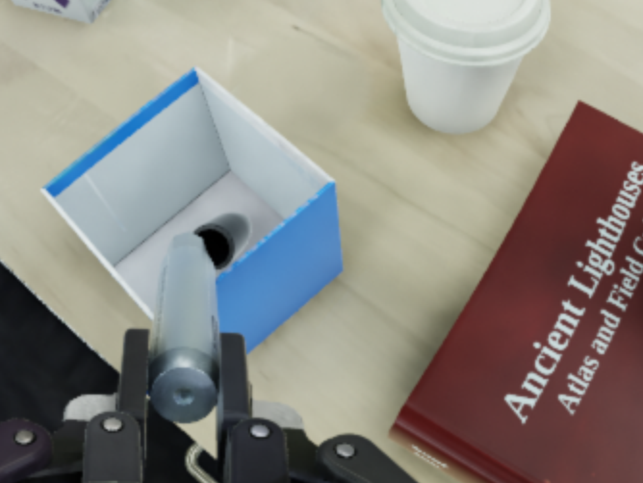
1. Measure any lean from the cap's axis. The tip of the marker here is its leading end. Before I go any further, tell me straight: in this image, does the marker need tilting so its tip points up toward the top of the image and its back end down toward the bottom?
No

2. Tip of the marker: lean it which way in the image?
Right

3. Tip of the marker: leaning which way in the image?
Left

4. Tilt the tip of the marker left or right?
Right

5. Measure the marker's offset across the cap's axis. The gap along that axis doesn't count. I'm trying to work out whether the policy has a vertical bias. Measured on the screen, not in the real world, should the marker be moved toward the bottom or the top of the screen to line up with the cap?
Bottom

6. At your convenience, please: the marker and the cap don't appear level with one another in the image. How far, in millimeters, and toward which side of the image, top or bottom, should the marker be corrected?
Toward the bottom, 7.5 mm

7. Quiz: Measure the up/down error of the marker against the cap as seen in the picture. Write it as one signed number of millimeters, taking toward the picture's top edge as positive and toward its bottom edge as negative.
+7.5 mm
